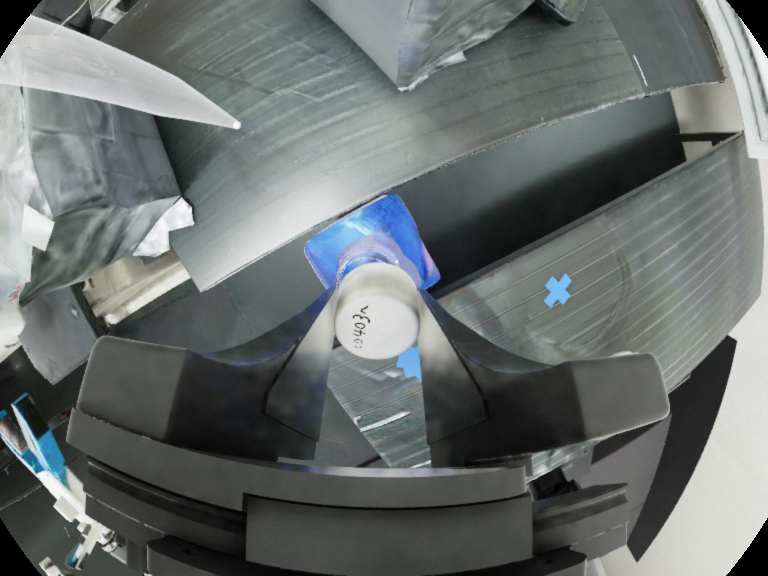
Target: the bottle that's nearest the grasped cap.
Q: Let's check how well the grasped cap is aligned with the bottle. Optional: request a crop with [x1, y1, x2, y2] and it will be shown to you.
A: [310, 210, 460, 360]
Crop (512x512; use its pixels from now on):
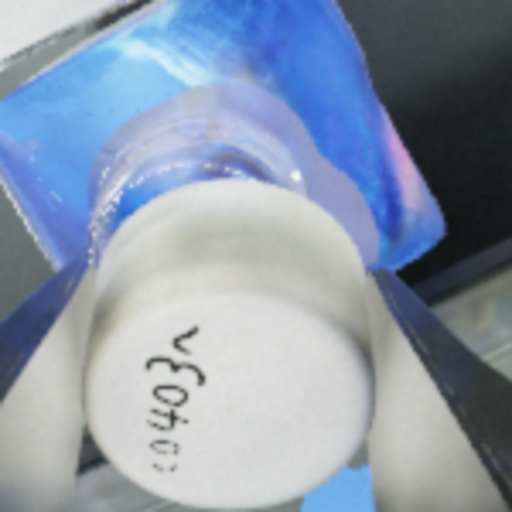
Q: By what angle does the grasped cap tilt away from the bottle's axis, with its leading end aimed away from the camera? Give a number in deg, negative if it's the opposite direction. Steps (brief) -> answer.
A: Leading end at (231, 299)
20 mm back along its center line: (229, 383)
If it were straight, that would be at (232, 350)
The difference has a component of 34.3 px farther from the camera
At about 6.97 px/mm, that's 34.3 / 6.97 = 4.9 mm
Its back end leans asin(4.9 / 20) = 14° that way, so its leading end points closer to the camera
So: -14
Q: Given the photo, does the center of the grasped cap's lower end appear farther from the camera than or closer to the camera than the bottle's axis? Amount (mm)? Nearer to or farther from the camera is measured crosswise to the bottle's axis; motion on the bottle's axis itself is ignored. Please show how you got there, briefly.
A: Leading end at (231, 299), bottle at (192, 265)
Gap along the axis ≈ 5.6 mm
Pushed straight on, it lands at (230, 287)
Its miss has a component of 21.0 px farther from the camera
Scale that way ≈ 6.21 px/mm
Offset = 21.0 / 6.21 = 3.4 mm
So: 3.4 mm farther
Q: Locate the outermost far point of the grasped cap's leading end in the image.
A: (227, 405)
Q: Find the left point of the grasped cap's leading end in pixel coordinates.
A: (95, 294)
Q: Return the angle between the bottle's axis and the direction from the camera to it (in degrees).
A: 18
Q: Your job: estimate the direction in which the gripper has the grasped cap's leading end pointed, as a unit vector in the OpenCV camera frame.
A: [0.00, -0.53, 0.85]
